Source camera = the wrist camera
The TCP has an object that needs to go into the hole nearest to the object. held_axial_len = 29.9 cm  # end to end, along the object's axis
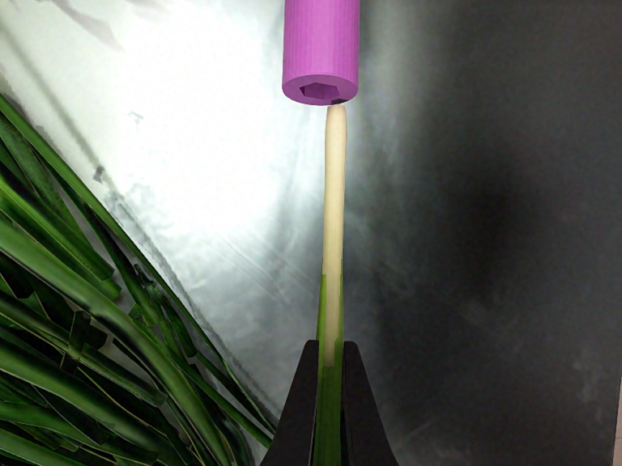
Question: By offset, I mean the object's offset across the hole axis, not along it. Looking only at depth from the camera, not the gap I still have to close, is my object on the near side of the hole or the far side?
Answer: It's on the far side.
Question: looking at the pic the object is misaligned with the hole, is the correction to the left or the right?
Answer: to the left
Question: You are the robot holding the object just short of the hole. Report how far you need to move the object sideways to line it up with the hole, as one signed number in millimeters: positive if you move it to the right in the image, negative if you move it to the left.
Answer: -5 mm
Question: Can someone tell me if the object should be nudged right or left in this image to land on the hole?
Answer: It should be nudged left.
